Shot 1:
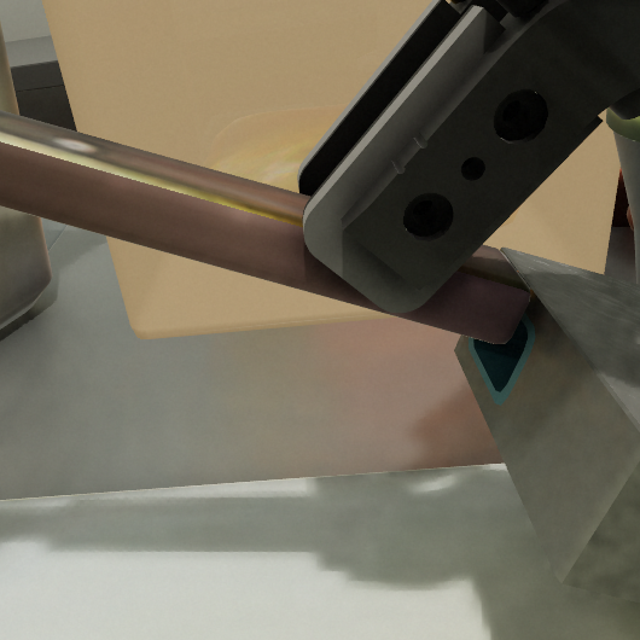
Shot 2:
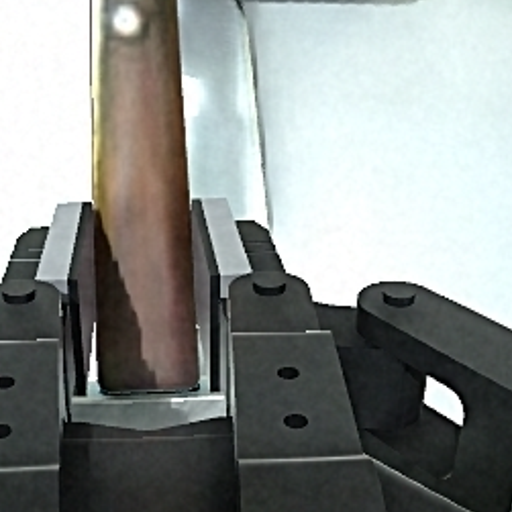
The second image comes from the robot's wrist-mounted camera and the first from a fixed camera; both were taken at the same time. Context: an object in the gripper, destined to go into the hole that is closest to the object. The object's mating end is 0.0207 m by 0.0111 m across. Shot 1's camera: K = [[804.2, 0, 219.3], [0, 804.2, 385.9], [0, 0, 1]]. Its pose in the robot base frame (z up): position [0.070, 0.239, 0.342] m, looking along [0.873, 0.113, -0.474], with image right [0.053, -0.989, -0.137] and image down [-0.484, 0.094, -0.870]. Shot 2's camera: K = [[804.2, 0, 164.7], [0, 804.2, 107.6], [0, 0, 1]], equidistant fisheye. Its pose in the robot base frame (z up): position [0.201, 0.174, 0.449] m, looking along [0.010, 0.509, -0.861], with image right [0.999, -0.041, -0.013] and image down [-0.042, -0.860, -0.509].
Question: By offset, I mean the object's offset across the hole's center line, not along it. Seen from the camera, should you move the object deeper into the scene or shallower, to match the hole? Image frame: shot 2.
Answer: Deeper

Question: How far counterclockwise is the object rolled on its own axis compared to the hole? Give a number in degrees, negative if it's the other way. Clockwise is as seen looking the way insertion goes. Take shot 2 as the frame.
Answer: 0

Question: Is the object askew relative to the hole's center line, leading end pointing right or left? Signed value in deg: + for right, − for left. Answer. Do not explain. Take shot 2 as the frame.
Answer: 0

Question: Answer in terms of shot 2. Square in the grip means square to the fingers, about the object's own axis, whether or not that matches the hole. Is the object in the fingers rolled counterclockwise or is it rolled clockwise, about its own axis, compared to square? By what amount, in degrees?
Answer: clockwise, 1 degree

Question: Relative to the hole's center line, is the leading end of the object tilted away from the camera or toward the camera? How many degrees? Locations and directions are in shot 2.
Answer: 0 degrees

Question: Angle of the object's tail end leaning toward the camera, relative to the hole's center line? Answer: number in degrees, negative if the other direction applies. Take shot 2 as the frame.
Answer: 0

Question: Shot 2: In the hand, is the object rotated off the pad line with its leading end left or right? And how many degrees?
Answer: 0 degrees
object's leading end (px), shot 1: [508, 298]
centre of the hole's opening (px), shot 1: [498, 338]
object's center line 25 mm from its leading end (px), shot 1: [367, 258]
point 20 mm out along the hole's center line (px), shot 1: [388, 309]
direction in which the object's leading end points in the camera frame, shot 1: [0.96, 0.25, 0.08]
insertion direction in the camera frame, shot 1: [0.97, 0.25, 0.08]
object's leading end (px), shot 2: [149, 388]
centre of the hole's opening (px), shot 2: [149, 388]
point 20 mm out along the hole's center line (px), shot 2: [145, 296]
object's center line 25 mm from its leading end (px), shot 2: [144, 268]
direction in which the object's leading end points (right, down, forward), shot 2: [0.04, 0.99, -0.13]
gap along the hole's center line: 1.4 mm
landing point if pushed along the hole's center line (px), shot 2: [149, 395]
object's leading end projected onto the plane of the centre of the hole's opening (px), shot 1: [516, 300]
